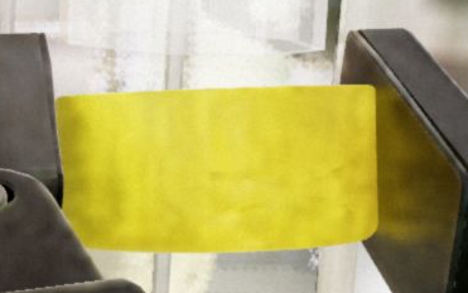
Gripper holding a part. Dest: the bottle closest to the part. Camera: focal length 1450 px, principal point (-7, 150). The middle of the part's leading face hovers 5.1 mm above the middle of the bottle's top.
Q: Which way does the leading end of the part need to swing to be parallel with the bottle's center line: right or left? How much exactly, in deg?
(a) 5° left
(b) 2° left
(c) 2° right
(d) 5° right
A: d
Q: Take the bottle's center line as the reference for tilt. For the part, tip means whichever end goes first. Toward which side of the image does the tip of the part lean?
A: Left
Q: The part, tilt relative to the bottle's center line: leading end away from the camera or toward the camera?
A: Away
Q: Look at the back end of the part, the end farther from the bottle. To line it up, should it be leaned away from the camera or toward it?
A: Away
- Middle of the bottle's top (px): (187, 43)
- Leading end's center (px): (212, 91)
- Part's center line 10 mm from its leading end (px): (215, 183)
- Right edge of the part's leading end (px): (375, 85)
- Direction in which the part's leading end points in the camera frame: [-0.03, -1.00, -0.02]
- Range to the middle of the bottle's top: 15.9 cm
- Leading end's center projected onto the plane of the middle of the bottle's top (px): (215, 44)
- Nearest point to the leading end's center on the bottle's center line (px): (184, 90)
